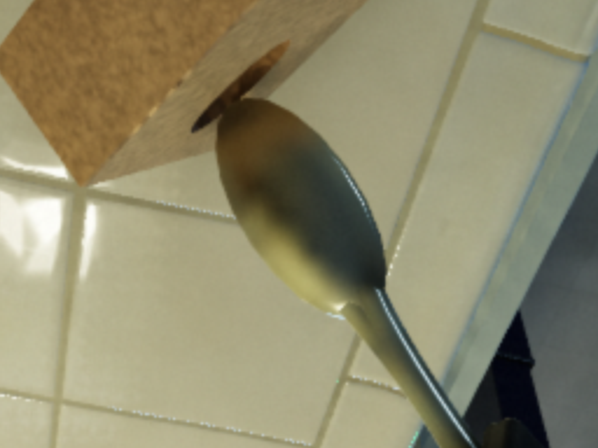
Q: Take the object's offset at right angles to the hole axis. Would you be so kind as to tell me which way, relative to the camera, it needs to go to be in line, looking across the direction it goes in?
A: Toward the camera
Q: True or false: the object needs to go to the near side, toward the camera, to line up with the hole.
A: True
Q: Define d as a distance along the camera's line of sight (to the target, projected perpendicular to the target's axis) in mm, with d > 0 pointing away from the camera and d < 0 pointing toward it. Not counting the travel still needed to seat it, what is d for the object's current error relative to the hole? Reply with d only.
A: 6
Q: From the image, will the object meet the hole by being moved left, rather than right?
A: No
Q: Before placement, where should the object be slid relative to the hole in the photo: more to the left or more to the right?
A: It should be slid more to the right.
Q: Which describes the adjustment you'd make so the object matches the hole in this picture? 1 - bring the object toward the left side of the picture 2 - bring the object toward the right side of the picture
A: 2
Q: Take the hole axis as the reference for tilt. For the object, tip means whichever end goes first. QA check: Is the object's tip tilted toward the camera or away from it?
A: The tip is tilted 5° away from the camera.
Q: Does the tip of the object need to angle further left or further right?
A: Further left
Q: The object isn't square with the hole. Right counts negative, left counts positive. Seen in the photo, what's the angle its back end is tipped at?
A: 2°
